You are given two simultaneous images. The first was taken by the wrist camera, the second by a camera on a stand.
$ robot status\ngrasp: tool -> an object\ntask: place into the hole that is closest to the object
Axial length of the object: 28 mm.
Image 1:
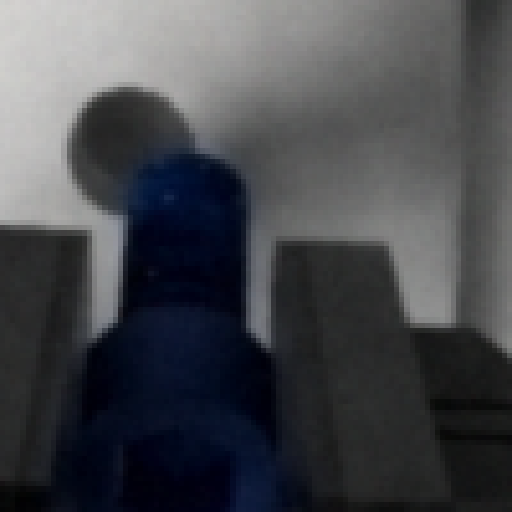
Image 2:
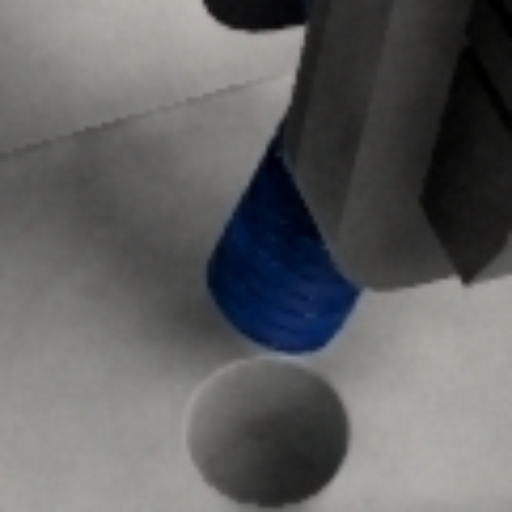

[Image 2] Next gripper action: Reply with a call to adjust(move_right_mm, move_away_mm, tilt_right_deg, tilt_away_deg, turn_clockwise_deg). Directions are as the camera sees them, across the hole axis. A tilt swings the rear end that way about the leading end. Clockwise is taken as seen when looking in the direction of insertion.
adjust(0.4, -4.7, -18, -12, 0)
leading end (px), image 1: [187, 198]
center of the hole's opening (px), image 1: [131, 152]
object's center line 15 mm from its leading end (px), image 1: [181, 338]
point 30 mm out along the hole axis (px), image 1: [86, 259]
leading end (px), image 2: [272, 298]
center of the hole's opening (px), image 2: [267, 429]
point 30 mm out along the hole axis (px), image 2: [299, 94]
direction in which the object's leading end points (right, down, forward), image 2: [-0.38, 0.80, 0.46]
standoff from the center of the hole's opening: 5.5 mm
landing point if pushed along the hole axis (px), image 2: [267, 353]
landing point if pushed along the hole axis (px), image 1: [193, 180]
